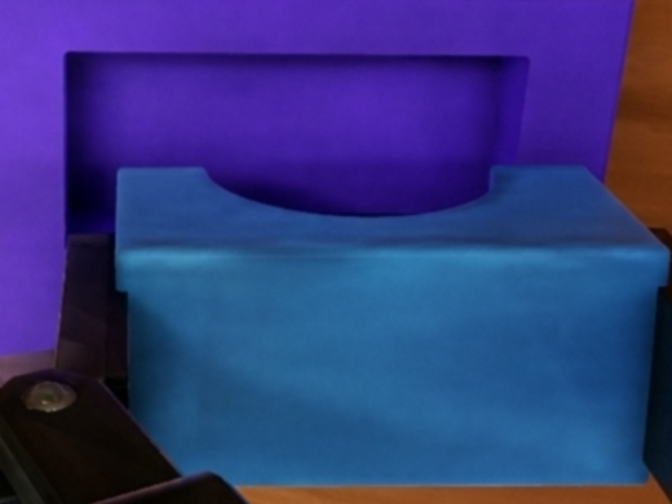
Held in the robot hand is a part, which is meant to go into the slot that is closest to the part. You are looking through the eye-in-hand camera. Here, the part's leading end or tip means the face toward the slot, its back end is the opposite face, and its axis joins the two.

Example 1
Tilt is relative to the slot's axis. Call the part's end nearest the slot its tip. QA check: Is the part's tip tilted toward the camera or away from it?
The tip is tilted 8° away from the camera.
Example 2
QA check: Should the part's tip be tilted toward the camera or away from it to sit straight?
The tip should be tilted 8° toward the camera.
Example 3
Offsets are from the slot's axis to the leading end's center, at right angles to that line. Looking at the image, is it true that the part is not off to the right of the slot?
No
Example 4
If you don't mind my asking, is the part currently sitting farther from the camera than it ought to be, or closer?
farther
